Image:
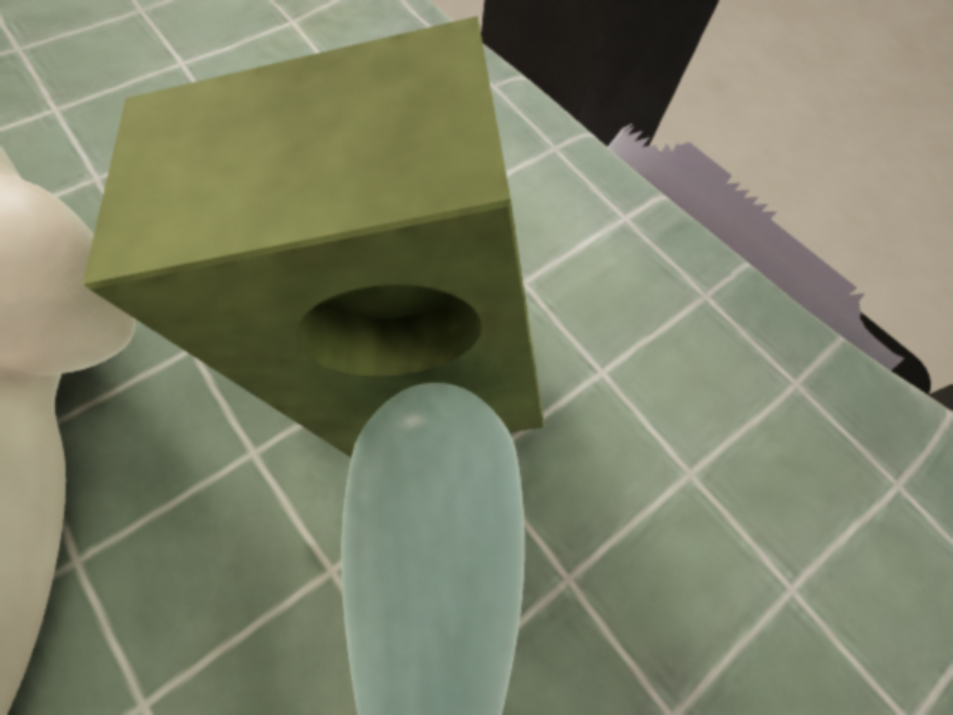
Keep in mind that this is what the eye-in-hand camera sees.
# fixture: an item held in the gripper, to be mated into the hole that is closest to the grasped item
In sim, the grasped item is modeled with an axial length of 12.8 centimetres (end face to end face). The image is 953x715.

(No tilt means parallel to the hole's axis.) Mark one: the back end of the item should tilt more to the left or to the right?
right

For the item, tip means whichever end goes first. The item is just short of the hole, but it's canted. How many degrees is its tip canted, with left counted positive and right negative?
-6°

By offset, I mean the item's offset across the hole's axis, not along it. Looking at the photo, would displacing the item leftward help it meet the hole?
Yes

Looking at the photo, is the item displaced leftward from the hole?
No

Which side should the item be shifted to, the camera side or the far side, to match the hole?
The camera side, 15 mm.

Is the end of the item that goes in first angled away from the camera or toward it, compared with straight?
toward

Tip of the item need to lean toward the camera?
No

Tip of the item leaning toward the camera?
Yes
